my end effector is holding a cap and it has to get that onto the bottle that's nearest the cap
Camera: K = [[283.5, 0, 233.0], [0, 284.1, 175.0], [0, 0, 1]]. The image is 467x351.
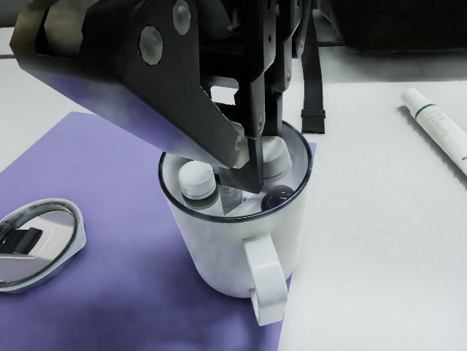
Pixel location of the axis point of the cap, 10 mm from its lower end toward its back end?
(265, 153)
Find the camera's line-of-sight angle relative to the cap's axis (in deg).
49 deg
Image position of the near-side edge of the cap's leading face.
(269, 183)
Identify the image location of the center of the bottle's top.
(281, 195)
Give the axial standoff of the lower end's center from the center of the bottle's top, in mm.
22.3 mm
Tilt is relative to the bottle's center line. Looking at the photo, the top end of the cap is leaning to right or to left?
left
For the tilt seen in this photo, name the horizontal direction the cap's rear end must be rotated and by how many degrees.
Right, 14°
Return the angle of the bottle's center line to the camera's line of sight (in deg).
39 deg
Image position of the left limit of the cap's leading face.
(250, 171)
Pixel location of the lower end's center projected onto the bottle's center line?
(282, 168)
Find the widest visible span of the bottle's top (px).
29 px
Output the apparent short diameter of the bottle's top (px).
22 px
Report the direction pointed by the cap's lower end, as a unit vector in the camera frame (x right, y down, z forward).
[0.33, 0.70, 0.63]
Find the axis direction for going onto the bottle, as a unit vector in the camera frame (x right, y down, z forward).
[0.10, 0.68, 0.73]
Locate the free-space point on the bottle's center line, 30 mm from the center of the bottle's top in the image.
(282, 157)
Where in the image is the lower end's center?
(270, 168)
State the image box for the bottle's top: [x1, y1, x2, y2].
[266, 184, 295, 206]
